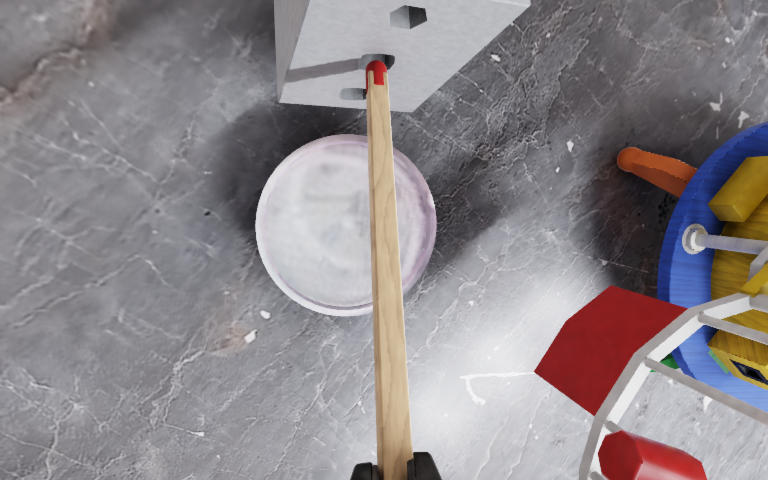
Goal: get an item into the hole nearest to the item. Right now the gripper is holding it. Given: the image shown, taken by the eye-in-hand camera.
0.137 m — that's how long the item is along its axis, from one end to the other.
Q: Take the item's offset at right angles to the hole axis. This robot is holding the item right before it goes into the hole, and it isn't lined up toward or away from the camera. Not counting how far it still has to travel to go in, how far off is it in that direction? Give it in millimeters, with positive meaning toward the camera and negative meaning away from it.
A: +1.9 mm
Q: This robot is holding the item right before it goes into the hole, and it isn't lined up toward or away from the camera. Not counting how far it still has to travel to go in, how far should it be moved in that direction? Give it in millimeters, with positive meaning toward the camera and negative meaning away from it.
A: -1.9 mm
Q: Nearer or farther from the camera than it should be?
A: nearer
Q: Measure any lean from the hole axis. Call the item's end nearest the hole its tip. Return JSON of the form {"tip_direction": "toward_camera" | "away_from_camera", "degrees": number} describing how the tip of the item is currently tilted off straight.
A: {"tip_direction": "away_from_camera", "degrees": 26}
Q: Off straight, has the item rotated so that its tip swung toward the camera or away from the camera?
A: Away from the camera
